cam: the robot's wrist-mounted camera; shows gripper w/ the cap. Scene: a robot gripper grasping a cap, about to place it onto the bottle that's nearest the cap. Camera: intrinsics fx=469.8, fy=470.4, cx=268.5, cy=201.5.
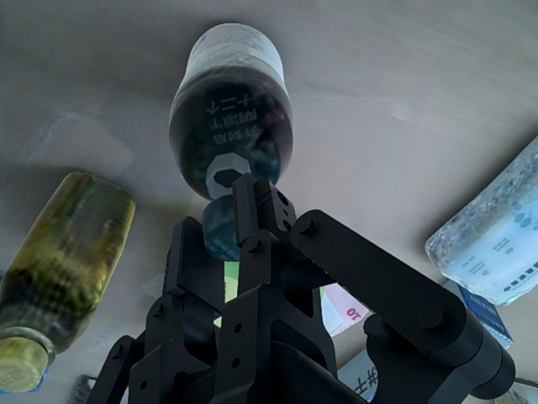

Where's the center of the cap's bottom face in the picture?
(232, 215)
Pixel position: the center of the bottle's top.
(228, 185)
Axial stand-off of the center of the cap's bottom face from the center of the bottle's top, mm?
18.5 mm
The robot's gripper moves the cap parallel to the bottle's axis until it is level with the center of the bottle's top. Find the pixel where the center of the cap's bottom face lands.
(233, 191)
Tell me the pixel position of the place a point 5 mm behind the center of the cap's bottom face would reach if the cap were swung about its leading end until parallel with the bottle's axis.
(232, 223)
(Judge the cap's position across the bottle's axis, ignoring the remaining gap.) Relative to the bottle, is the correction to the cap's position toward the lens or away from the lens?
Toward the lens
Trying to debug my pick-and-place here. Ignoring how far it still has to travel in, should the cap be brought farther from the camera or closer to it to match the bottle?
Closer
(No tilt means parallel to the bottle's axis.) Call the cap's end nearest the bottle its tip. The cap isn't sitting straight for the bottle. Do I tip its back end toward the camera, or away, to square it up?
Toward
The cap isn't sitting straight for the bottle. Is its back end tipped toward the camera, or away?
Away
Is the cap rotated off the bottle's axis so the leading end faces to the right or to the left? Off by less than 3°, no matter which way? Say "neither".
left
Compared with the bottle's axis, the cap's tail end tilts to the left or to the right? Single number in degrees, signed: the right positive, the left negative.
8
